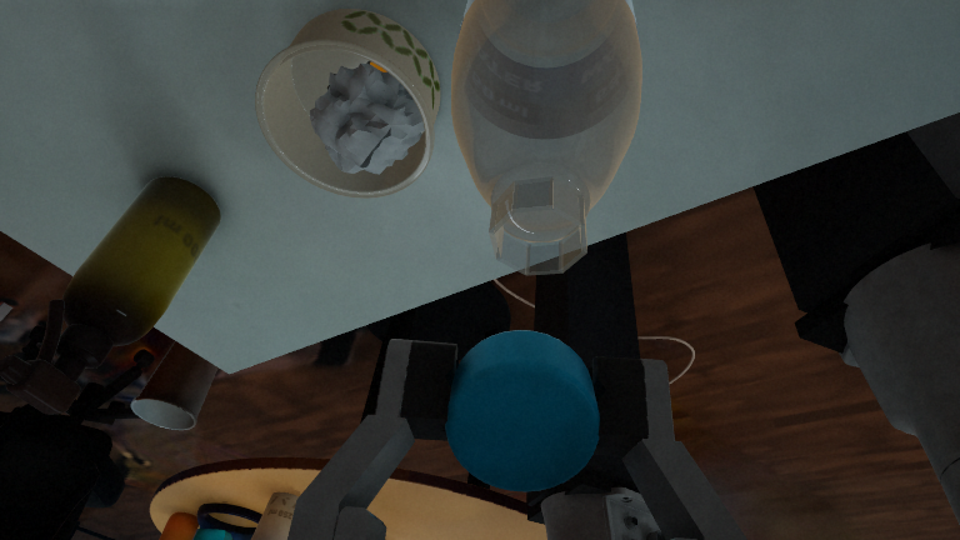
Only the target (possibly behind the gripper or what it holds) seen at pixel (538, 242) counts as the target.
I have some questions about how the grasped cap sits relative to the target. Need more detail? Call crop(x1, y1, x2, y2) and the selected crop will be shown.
crop(330, 120, 750, 540)
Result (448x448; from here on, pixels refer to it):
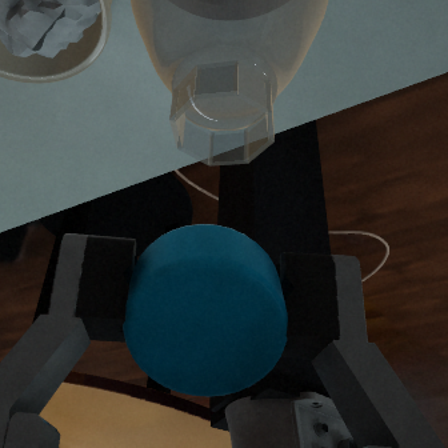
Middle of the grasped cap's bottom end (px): (204, 288)
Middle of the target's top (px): (221, 130)
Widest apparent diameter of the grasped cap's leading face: 149 px
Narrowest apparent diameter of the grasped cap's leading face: 127 px
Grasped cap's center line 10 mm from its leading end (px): (204, 316)
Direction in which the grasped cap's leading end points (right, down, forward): [0.06, -0.35, 0.93]
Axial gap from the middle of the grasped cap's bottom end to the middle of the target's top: 37.0 mm
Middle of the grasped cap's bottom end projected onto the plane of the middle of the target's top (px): (211, 159)
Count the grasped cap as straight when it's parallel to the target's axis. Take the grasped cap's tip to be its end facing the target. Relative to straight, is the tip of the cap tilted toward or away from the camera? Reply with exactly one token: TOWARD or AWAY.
AWAY
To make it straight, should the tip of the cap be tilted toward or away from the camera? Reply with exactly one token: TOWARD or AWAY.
TOWARD
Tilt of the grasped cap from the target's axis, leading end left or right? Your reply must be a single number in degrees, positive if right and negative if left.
-2
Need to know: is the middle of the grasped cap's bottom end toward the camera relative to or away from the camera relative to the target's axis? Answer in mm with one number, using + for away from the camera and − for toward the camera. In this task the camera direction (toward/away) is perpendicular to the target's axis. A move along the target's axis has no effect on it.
10.1
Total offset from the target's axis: 10.3 mm
